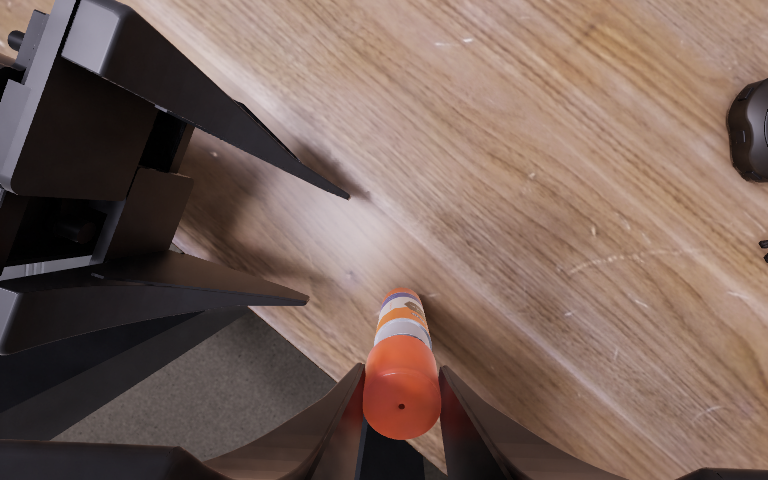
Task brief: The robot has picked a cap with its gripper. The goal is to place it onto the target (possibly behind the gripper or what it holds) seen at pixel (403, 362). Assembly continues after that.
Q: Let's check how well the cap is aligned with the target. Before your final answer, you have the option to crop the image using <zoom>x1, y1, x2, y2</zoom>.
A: <zoom>330, 270, 470, 410</zoom>
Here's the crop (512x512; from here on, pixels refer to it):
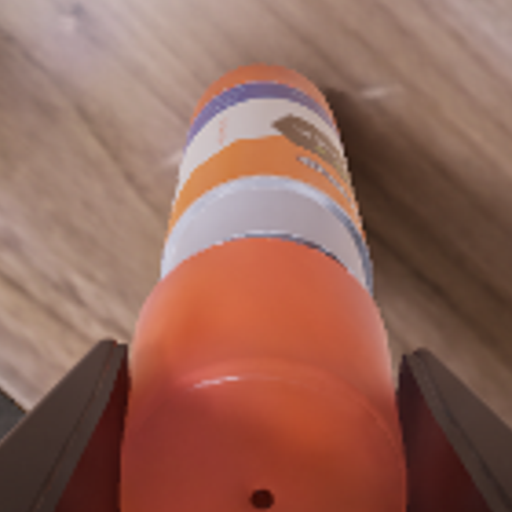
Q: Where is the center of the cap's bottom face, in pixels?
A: (259, 355)
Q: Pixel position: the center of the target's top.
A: (267, 338)
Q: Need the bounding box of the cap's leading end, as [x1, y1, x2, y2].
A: [132, 236, 387, 469]
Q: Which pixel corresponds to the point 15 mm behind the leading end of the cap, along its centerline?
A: (261, 436)
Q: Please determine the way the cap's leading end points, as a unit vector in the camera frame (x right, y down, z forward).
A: [0.04, -0.20, 0.98]
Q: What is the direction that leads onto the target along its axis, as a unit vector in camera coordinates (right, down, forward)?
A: [0.04, -0.07, 1.00]
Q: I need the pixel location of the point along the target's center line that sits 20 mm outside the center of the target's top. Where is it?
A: (269, 416)
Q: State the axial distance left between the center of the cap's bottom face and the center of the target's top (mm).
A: 9.3
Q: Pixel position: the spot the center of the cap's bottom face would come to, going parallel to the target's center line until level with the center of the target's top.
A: (259, 323)
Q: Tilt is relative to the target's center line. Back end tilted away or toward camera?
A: away
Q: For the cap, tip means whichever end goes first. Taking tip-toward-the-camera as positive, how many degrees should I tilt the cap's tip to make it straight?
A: -8 degrees
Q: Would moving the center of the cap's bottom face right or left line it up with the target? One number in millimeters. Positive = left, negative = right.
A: -0.8
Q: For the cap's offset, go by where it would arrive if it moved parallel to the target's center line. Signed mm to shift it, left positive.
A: -0.8 mm
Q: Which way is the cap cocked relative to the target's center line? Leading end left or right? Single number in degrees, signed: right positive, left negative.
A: 0
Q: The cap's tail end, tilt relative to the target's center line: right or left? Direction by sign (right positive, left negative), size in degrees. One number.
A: 0
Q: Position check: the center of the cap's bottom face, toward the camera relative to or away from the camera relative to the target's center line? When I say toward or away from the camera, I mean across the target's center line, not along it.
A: Toward
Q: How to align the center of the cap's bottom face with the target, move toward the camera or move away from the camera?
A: Away
